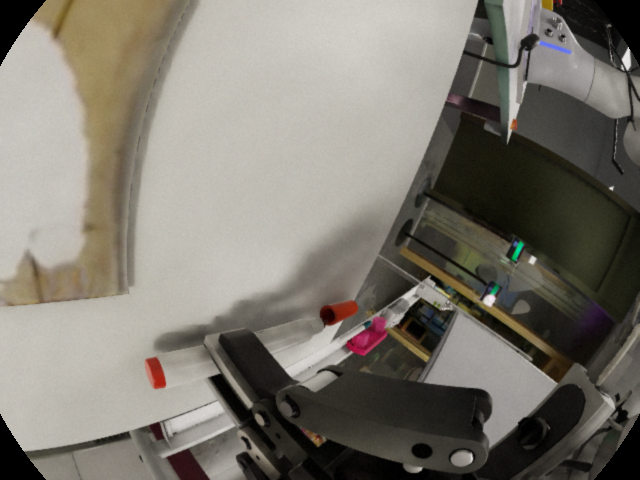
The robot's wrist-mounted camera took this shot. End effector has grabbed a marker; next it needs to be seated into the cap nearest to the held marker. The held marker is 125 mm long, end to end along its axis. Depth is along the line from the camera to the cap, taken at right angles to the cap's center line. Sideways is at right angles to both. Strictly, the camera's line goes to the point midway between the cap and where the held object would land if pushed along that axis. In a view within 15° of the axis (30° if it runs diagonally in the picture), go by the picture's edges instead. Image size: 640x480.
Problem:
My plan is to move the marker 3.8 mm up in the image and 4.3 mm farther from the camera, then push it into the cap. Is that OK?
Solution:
Yes. It's already straight, so go ahead.
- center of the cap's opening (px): (328, 315)
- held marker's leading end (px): (327, 321)
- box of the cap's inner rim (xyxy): [321, 308, 334, 323]
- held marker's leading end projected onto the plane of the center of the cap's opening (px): (334, 318)
